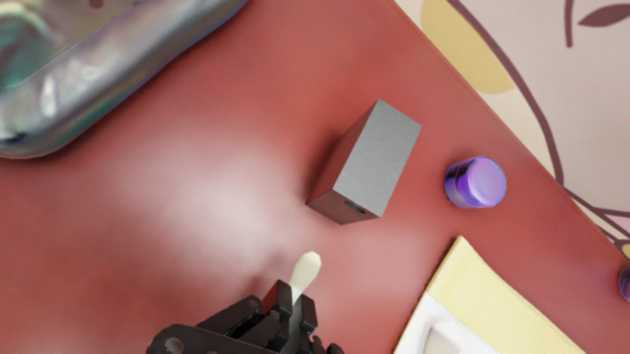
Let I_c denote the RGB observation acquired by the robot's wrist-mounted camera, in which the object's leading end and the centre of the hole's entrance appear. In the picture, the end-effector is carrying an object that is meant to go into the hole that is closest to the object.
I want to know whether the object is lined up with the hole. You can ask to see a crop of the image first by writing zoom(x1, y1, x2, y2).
zoom(220, 100, 410, 290)
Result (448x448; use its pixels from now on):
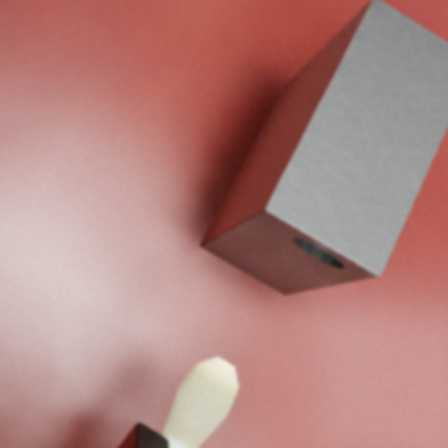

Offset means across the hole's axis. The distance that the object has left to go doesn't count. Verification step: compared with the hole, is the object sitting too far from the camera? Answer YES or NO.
YES

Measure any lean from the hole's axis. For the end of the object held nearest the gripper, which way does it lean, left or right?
left

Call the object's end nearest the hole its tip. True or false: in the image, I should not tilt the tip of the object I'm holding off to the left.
False

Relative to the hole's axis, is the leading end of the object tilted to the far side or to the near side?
near side

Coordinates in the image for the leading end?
(226, 361)

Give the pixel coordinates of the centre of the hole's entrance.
(318, 253)

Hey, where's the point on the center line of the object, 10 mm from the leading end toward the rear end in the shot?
(199, 406)

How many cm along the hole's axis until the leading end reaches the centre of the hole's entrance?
2.7 cm

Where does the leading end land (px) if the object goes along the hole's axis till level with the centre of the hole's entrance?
(285, 243)

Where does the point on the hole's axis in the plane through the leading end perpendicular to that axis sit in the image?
(259, 376)
